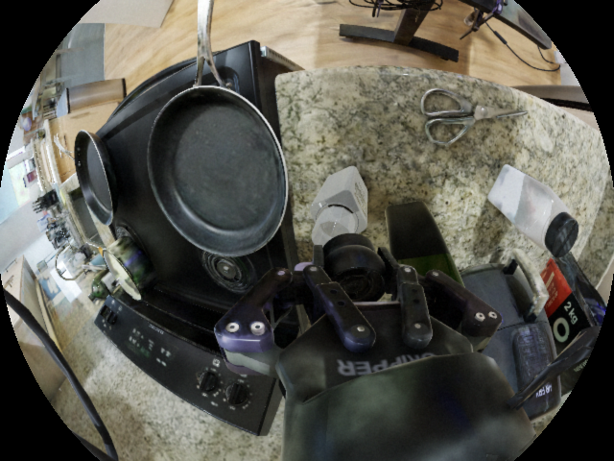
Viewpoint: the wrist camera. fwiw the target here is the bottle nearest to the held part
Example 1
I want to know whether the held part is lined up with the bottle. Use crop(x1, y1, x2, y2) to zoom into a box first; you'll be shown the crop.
crop(260, 170, 400, 310)
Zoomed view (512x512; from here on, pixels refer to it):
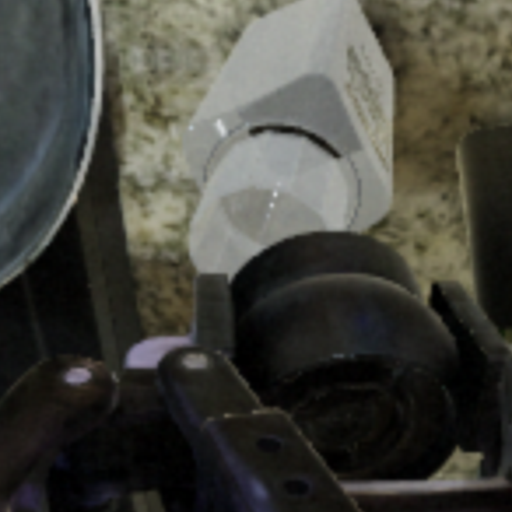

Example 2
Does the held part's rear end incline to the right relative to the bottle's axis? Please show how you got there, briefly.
Leading end at (320, 314)
30 mm back along its center line: (340, 409)
If it were straight, that would be at (304, 404)
The difference has a component of 36.4 px to the right
At about 4.93 px/mm, that's 36.4 / 4.93 = 7.4 mm
Its rear end leans asin(7.4 / 30) = 14° that way, so its leading end points to the left
=> Yes

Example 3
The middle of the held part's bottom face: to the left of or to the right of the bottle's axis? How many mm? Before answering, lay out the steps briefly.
Leading end at (320, 314), bottle at (262, 250)
Gap along the axis ≈ 29.2 mm
Pushed straight on, it lands at (331, 247)
Its miss has a component of 66.6 px to the right
Scale that way ≈ 3.79 px/mm
Offset = 66.6 / 3.79 = 17.6 mm
=> 17.6 mm right

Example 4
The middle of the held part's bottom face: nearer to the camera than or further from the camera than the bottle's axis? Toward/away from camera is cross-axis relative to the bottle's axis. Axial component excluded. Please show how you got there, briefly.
Leading end at (320, 314), bottle at (262, 250)
Gap along the axis ≈ 29.2 mm
Pushed straight on, it lands at (331, 247)
Its miss has a component of 19.0 px nearer to the camera
Scale that way ≈ 3.18 px/mm
Offset = 19.0 / 3.18 = 6.0 mm
=> Nearer

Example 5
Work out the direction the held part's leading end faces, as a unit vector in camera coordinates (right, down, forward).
[0.01, -0.54, 0.84]

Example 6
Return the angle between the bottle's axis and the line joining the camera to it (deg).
34

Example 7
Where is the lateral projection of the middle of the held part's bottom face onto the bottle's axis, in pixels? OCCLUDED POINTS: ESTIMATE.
(242, 317)
